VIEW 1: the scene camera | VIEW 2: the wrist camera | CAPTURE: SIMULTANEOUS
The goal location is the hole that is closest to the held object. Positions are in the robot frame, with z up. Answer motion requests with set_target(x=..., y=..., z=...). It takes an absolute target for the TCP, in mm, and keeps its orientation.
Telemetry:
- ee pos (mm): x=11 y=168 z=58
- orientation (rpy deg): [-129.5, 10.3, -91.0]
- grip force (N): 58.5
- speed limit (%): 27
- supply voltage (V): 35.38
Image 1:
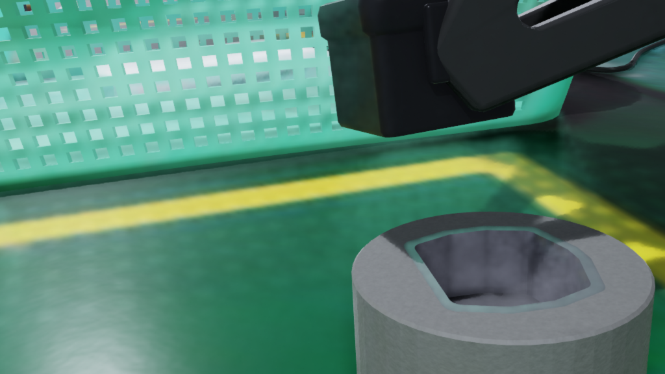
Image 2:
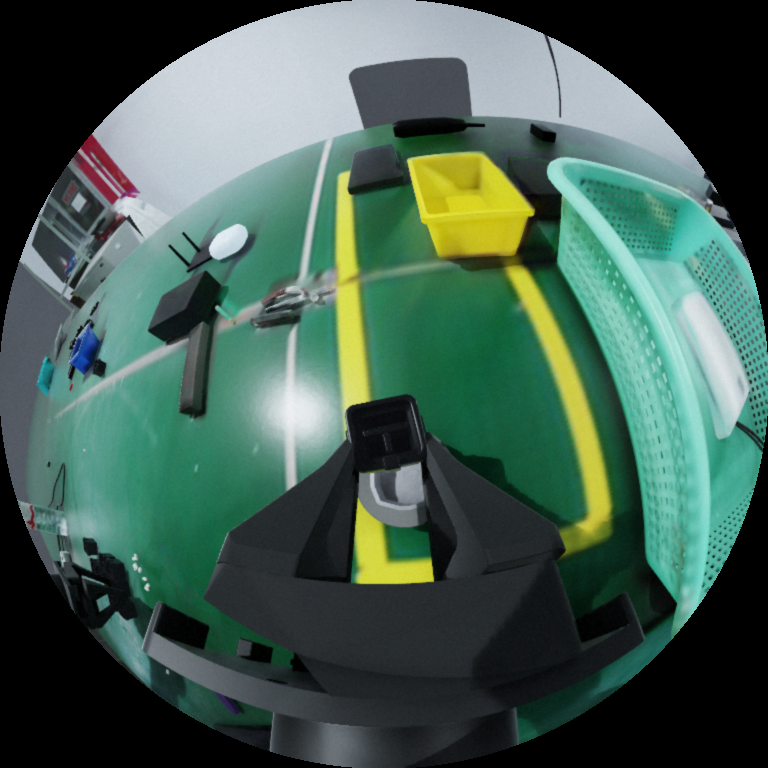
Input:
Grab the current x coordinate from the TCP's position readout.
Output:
11 mm
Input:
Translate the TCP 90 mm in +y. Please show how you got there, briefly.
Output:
Now at x=11 y=168 z=58
Move by x=0 y=90 z=0
x: 11 + 0 = 11
y: 168 + 90 = 258
z: 58 + 0 = 58
=> set_target(x=11, y=258, z=58)
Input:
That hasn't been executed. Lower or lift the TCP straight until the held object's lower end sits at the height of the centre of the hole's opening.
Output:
set_target(x=11, y=168, z=25)
